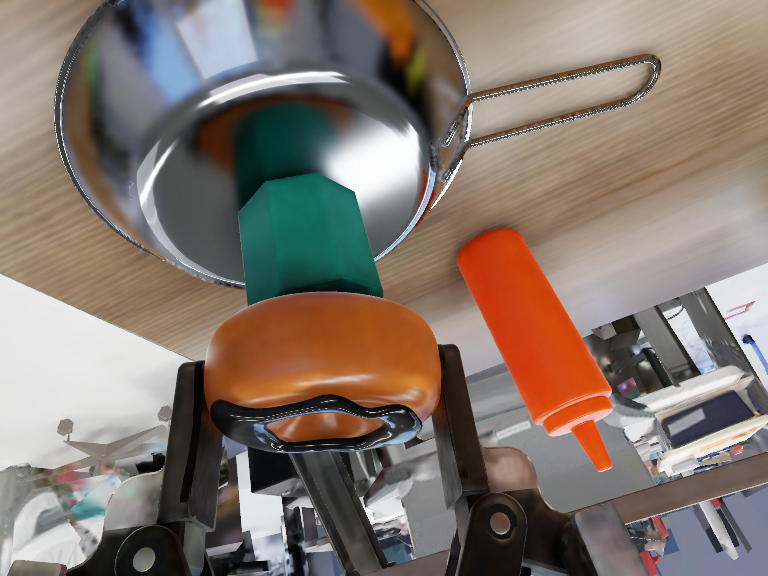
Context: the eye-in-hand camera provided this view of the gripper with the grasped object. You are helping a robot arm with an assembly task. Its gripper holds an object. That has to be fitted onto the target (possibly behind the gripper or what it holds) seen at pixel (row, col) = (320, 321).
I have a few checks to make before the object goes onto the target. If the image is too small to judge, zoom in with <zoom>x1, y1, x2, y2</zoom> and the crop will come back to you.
<zoom>150, 180, 440, 470</zoom>
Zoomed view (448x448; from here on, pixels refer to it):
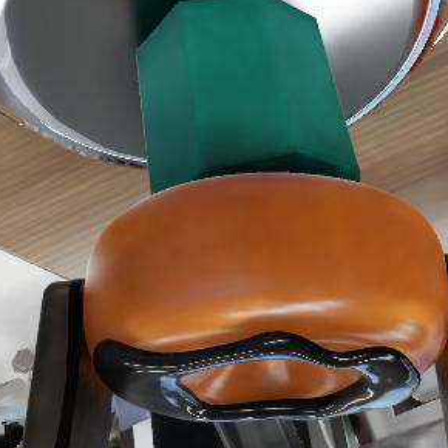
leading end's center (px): (268, 242)
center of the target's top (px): (264, 216)
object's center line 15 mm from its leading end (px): (271, 320)
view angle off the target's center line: 60 deg
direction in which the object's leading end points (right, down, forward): [-0.10, -0.84, 0.53]
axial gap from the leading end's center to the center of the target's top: 5 mm
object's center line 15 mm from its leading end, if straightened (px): (283, 318)
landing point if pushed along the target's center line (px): (263, 217)
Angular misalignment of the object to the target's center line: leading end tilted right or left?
right
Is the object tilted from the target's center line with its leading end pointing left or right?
right
